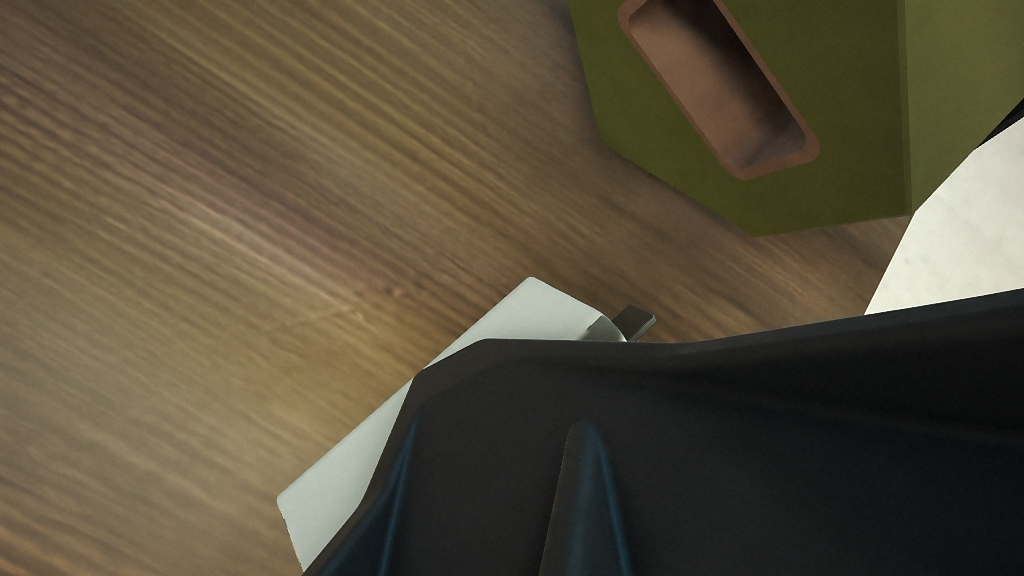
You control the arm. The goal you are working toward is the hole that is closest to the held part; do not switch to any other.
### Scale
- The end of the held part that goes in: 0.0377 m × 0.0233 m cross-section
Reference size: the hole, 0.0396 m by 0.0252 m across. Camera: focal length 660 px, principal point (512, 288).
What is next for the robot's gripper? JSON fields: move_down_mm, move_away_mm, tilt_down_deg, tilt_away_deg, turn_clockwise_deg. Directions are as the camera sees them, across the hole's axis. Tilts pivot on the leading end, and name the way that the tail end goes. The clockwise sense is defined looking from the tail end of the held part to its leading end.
{"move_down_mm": -26.8, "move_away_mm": 14.2, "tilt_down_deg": 0, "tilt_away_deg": -1, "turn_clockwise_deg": -22}
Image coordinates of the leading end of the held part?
(659, 339)
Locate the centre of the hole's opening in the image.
(711, 80)
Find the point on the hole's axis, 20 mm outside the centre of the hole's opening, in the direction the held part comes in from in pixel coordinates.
(642, 141)
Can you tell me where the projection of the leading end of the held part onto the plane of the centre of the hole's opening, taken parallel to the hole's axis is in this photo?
(855, 147)
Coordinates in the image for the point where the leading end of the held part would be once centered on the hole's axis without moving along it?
(529, 239)
